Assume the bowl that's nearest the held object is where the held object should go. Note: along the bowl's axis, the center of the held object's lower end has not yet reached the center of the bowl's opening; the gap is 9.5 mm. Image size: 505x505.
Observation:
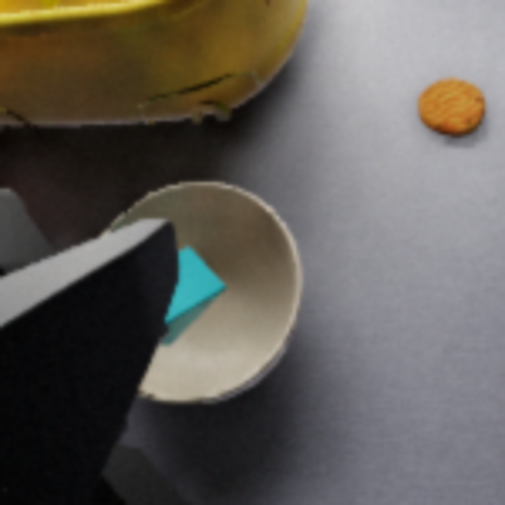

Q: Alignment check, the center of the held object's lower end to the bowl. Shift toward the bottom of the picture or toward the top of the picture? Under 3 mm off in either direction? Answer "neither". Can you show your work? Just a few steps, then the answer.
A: Leading end at (179, 296), bowl at (185, 286)
Gap along the axis ≈ 9.5 mm
Pushed straight in, it lands at (185, 303)
Its miss has a component of 16.1 px toward the bottom of the picture
Scale that way ≈ 1.91 px/mm
Offset = 16.1 / 1.91 = 8.4 mm
So: up
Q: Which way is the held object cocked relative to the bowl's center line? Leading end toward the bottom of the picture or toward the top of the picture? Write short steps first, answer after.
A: Leading end at (179, 296)
10 mm back along its center line: (172, 294)
If it were straight, that would be at (172, 290)
The difference has a component of 4.0 px toward the bottom of the picture
At about 2.02 px/mm, that's 4.0 / 2.02 = 2.0 mm
Its rear end leans asin(2.0 / 10) = 12° that way, so its leading end points toward the top of the picture
So: up
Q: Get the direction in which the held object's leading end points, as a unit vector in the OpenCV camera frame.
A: [0.00, 0.25, 0.97]
